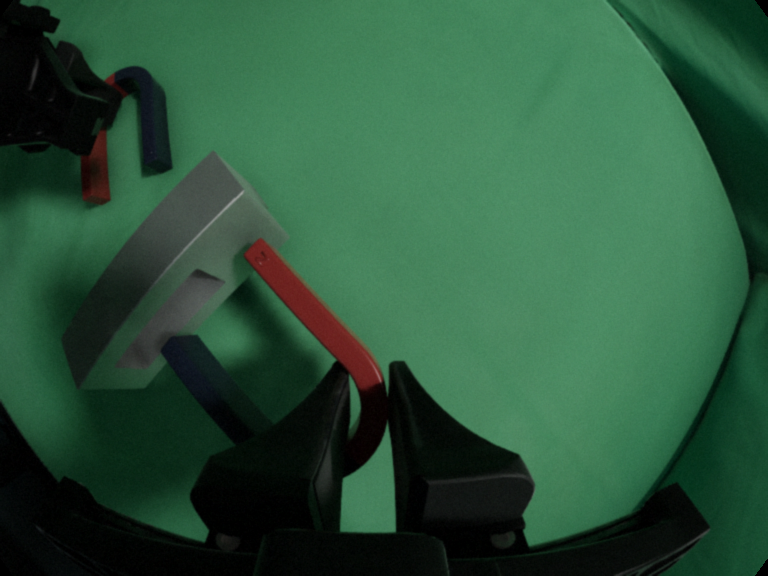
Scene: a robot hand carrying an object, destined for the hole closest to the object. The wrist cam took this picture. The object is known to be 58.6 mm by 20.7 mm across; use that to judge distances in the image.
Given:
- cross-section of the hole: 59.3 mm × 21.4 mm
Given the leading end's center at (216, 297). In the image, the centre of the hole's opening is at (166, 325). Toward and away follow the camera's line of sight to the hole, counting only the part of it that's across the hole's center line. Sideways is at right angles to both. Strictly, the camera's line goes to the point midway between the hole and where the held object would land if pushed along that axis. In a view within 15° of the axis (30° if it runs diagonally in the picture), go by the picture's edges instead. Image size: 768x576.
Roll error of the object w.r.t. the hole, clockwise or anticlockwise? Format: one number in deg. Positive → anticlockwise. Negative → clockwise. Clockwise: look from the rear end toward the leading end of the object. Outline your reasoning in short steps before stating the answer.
Across its leading end, its midline runs from (172, 348) to (268, 243)
Matched to the hole, that would run from (172, 348) to (268, 243)
So it's rolled about 0°
Final answer: 0

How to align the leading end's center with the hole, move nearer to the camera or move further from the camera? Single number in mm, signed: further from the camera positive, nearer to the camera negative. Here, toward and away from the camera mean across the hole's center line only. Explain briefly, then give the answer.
Leading end at (216, 297), hole at (166, 325)
Gap along the axis ≈ 7.8 mm
Pushed straight in, it lands at (206, 283)
Its miss has a component of 14.1 px nearer to the camera
Scale that way ≈ 1.32 px/mm
Offset = 14.1 / 1.32 = 10.7 mm
Final answer: 10.7

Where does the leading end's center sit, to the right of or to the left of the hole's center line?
Right

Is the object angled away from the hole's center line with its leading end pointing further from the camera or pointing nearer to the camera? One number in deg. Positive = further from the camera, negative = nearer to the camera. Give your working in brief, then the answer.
If it were straight, the object would be seen about 60° from end-on
It's seen about 68° from end-on
Its rear end leans 68 - 60 = 8° further from the camera, so its leading end points nearer to the camera
Final answer: -8

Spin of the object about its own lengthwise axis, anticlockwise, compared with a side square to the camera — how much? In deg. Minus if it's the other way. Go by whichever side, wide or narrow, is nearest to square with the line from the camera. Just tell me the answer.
18

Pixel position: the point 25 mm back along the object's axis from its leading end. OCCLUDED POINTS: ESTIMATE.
(257, 347)

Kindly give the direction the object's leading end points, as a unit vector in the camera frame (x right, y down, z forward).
[-0.70, -0.71, 0.05]

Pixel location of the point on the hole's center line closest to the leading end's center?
(174, 340)
